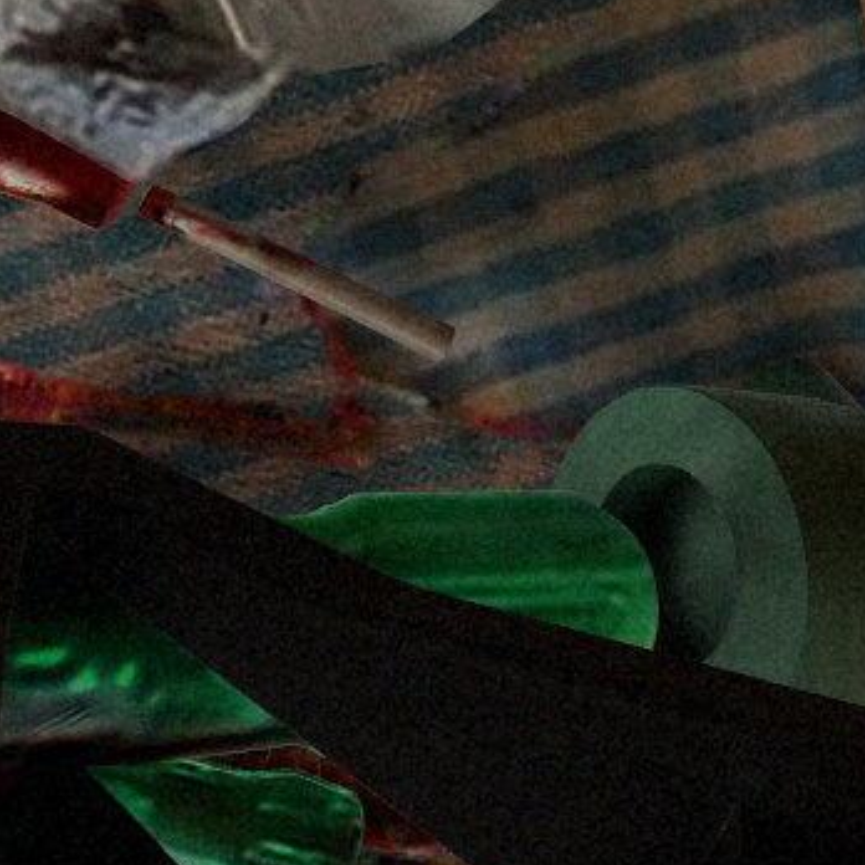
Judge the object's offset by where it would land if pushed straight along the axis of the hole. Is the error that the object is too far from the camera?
No
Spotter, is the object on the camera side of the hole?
Yes
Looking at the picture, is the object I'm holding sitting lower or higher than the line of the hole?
lower
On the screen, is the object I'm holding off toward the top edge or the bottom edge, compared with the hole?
bottom
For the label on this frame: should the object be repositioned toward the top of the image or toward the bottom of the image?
Top
